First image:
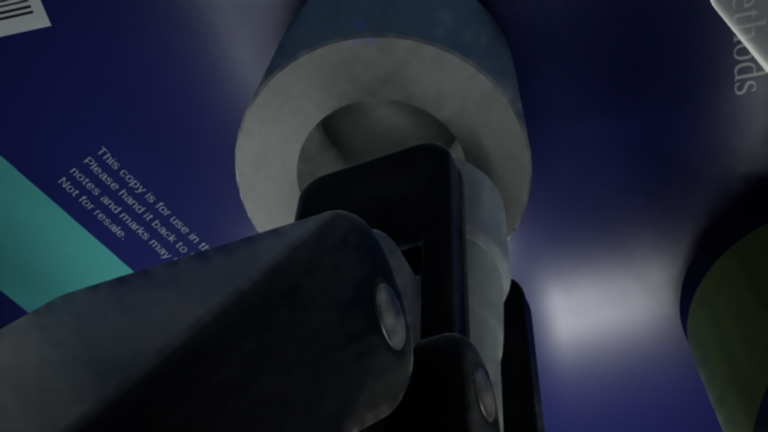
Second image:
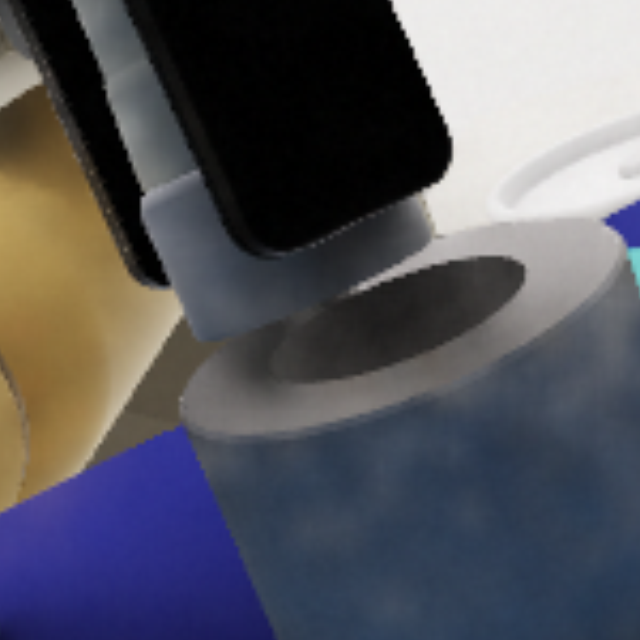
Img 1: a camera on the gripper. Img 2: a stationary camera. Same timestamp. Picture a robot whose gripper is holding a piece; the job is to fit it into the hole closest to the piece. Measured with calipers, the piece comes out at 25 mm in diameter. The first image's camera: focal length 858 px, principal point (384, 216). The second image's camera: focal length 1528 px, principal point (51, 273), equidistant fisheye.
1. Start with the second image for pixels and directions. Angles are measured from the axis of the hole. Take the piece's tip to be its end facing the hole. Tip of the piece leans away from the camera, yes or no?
No

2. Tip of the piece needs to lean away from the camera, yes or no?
Yes

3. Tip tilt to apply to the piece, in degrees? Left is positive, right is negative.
+2°

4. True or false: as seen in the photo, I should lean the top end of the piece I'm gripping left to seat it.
False

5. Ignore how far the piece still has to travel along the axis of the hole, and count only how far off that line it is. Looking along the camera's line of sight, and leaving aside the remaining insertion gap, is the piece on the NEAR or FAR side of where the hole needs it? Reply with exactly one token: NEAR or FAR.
FAR

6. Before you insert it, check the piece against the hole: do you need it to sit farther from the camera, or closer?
Closer

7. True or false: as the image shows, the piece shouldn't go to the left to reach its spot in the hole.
True
